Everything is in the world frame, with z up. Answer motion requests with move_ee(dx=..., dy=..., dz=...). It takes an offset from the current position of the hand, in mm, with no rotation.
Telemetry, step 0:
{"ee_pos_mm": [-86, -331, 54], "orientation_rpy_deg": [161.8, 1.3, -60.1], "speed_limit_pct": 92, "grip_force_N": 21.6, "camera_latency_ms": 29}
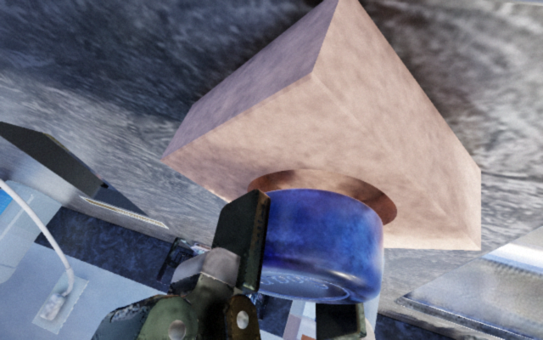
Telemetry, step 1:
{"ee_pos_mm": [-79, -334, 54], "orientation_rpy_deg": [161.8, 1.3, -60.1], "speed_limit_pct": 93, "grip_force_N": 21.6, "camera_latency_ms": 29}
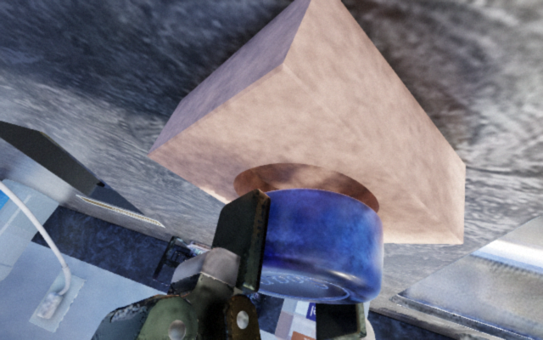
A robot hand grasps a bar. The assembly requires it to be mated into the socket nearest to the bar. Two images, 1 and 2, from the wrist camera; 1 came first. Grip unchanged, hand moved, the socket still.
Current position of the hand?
[-79, -334, 54]
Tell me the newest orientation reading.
[161.8, 1.3, -60.1]
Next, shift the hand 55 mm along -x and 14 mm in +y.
move_ee(dx=-55, dy=14, dz=0)
